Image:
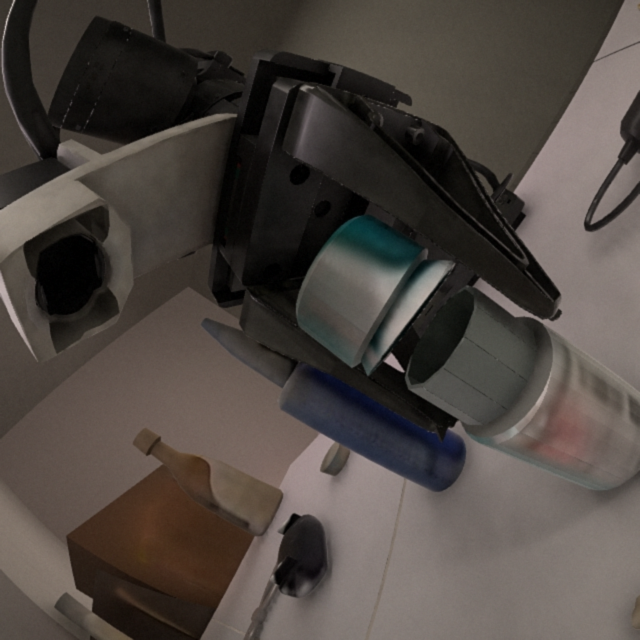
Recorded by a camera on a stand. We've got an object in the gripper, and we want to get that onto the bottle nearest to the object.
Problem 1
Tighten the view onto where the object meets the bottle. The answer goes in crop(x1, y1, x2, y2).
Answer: crop(330, 200, 550, 420)
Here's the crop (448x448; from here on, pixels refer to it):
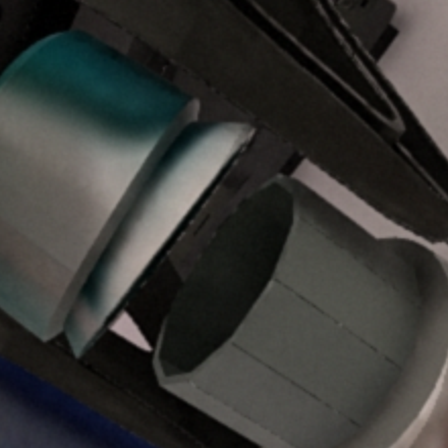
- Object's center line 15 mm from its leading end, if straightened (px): (71, 176)
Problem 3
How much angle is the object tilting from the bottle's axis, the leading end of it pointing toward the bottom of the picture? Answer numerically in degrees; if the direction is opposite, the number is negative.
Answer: 5
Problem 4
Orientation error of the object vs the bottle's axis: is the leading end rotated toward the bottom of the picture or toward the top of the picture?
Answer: Down
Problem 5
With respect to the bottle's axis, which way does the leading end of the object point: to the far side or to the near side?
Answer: Near side
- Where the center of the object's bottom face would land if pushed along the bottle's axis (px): (223, 273)
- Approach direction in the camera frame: [0.85, 0.52, -0.01]
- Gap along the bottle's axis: 7.9 mm
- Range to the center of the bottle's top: 8.5 cm
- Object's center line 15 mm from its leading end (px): (79, 168)
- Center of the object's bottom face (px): (173, 240)
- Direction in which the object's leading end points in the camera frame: [0.75, 0.62, -0.25]
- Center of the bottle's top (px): (222, 277)
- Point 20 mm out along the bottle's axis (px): (89, 192)
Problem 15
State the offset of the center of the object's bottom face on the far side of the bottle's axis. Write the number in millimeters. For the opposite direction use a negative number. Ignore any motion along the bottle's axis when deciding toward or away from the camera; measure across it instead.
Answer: 0.7
